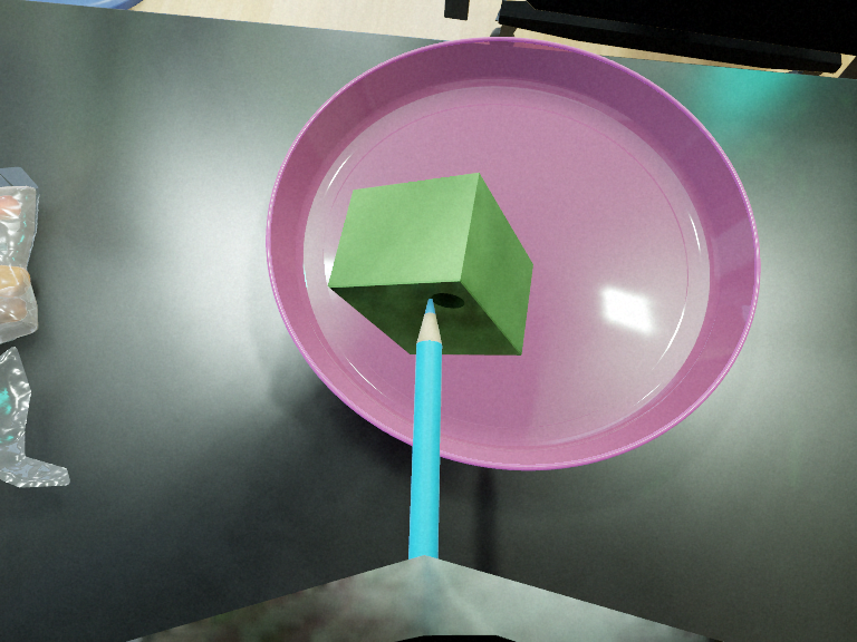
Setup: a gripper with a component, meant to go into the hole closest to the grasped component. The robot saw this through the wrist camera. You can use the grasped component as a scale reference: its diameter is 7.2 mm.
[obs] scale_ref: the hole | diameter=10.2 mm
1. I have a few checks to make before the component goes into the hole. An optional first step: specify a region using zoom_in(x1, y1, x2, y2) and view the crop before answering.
zoom_in(330, 280, 490, 440)
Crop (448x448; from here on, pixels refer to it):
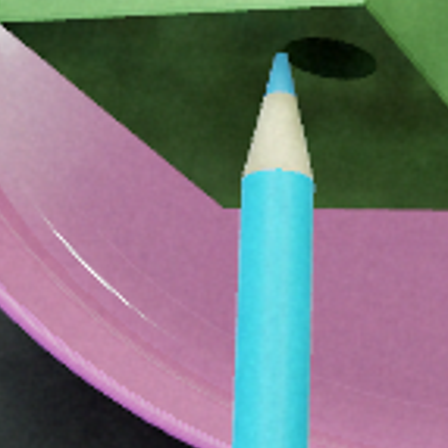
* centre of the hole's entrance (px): (330, 59)
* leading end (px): (281, 52)
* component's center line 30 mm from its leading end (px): (273, 331)
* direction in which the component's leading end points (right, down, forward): [0.03, -0.92, 0.40]
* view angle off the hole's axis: 66 deg
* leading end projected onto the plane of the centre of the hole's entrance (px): (285, 34)

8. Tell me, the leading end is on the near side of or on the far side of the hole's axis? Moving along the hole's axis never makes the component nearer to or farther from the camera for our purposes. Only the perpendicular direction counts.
near side

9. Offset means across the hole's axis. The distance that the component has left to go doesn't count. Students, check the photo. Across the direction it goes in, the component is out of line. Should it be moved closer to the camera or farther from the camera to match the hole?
Farther

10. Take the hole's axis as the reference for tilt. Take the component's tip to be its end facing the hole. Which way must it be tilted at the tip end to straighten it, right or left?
right
